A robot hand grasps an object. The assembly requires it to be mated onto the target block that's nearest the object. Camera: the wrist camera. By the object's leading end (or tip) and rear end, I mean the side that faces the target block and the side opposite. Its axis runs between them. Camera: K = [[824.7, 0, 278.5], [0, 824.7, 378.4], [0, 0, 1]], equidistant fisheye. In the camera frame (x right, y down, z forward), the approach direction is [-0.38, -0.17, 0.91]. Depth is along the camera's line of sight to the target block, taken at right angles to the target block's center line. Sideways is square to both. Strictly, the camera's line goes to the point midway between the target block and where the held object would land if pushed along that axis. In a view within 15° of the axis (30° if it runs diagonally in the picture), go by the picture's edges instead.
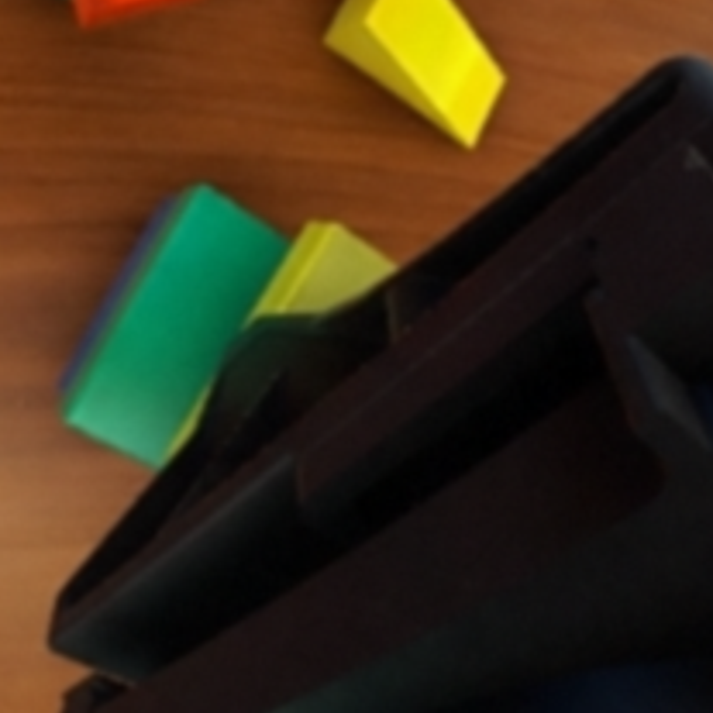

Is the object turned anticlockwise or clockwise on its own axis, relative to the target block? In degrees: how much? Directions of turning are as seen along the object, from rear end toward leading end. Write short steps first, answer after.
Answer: Across its leading end, its midline runs from (214, 492) to (359, 255)
Matched to the target block, that would run from (216, 493) to (357, 254)
So it's rolled about 1° clockwise
=> 1° clockwise

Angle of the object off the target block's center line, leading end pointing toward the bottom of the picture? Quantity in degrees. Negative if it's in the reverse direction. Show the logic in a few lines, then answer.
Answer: Leading end at (287, 373)
10 mm back along its center line: (304, 383)
If it were straight, that would be at (306, 381)
The difference has a component of 2.6 px toward the bottom of the picture
At about 4.86 px/mm, that's 2.6 / 4.86 = 0.5 mm
Its rear end leans asin(0.5 / 10) = 3° that way, so its leading end points toward the top of the picture
=> -3

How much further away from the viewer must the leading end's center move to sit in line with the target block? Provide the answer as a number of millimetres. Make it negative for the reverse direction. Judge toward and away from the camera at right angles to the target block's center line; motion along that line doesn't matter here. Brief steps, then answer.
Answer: Leading end at (287, 373), target block at (185, 332)
Gap along the axis ≈ 11.8 mm
Pushed straight on, it lands at (267, 365)
Its miss has a component of 87.9 px away from the viewer
Scale that way ≈ 4.17 px/mm
Offset = 87.9 / 4.17 = 21.1 mm
=> -21.1

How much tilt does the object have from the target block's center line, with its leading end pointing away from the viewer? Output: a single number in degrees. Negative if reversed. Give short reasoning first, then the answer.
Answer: If it were straight, the object would be seen about 25° from end-on
It's seen about 24° from end-on
Its rear end leans 25 - 24 = 1° toward the viewer, so its leading end points away from the viewer
=> 1
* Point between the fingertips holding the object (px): (303, 367)
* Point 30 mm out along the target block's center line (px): (230, 350)
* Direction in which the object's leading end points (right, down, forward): [-0.35, -0.21, 0.91]
